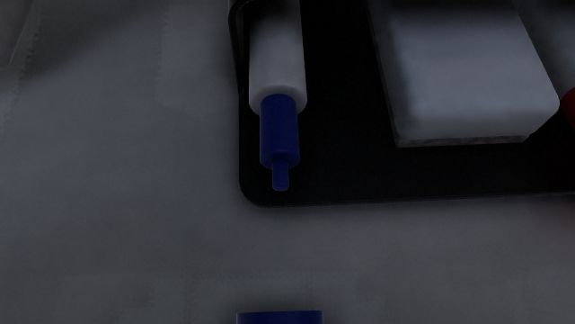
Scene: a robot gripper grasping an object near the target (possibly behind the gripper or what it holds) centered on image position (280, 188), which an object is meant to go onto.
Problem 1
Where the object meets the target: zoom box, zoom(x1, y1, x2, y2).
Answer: zoom(180, 94, 410, 324)
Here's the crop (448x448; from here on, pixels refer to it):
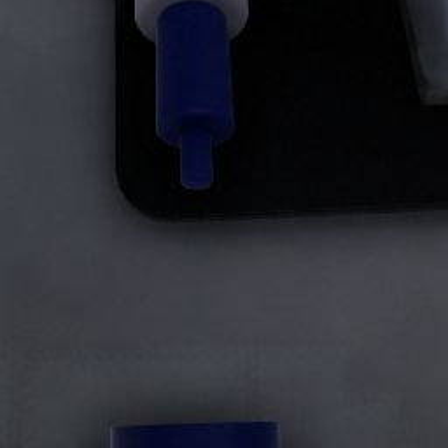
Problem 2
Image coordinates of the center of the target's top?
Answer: [197, 185]
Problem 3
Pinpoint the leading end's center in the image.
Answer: [195, 425]
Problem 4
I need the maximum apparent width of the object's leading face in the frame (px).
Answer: 168
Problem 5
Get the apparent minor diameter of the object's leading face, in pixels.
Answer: 4
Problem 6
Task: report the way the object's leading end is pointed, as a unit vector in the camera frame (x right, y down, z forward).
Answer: [-0.03, -0.92, 0.38]
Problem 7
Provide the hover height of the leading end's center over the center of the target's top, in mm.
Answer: 31
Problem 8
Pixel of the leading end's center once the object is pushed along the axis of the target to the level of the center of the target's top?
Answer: [185, 178]
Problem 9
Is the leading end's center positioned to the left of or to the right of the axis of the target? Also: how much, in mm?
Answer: 2 mm left
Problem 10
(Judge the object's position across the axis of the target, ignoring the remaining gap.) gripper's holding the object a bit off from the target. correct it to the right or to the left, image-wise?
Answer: to the right
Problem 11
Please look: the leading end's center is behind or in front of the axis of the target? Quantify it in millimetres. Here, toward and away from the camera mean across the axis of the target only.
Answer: 2 mm in front
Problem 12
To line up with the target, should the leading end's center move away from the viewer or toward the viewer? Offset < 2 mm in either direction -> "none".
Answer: Away
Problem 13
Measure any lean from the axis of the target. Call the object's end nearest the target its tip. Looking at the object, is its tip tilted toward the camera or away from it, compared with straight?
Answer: toward
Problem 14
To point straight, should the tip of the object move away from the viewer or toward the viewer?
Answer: away
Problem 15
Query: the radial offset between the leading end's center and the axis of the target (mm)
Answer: 3
